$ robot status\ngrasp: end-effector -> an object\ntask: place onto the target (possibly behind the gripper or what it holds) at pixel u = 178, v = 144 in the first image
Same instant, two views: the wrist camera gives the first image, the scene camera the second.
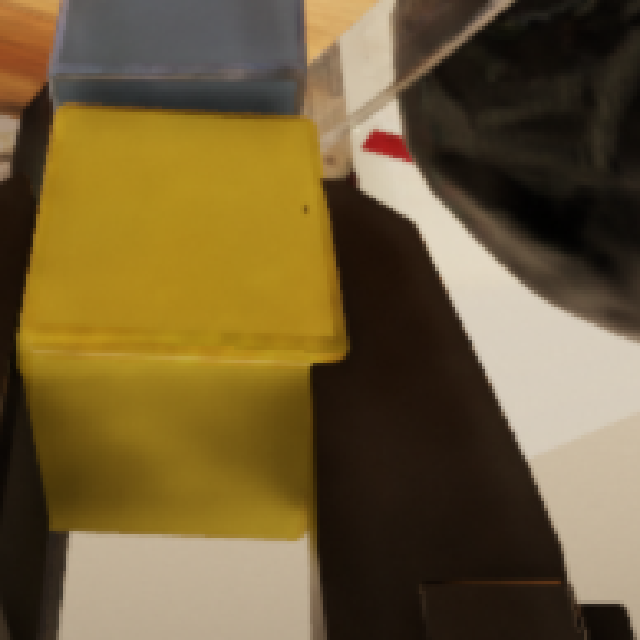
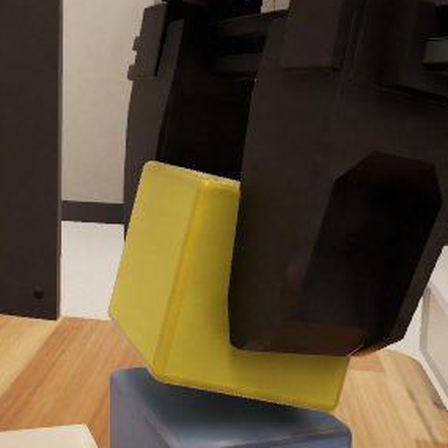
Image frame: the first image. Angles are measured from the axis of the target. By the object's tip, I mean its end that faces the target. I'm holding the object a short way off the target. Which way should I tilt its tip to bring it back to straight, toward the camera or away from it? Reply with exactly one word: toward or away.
toward
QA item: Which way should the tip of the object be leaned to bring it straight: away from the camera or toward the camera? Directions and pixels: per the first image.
The tip should be leaned 13.8° toward the camera.
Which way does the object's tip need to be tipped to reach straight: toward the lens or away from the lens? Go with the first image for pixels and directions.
Toward the lens, by 13.8°.
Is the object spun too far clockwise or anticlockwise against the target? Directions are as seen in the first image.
clockwise
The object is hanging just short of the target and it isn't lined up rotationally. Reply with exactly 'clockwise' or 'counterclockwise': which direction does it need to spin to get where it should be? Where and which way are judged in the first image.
counterclockwise
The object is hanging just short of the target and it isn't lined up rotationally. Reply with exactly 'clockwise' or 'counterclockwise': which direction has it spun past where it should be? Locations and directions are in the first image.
clockwise
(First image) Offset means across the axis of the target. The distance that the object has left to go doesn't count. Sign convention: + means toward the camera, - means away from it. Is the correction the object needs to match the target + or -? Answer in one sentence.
The correction is +.
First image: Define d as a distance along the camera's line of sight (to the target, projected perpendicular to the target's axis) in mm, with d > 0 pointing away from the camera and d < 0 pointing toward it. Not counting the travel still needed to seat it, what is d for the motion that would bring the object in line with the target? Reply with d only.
-2
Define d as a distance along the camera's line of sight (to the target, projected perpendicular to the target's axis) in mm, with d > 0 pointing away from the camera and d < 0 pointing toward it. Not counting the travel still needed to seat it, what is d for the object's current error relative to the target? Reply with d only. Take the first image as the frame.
2
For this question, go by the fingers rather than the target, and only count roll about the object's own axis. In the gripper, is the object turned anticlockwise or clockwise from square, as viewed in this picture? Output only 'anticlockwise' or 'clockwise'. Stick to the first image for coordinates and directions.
clockwise
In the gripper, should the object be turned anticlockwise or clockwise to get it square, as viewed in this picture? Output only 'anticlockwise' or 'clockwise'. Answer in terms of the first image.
anticlockwise
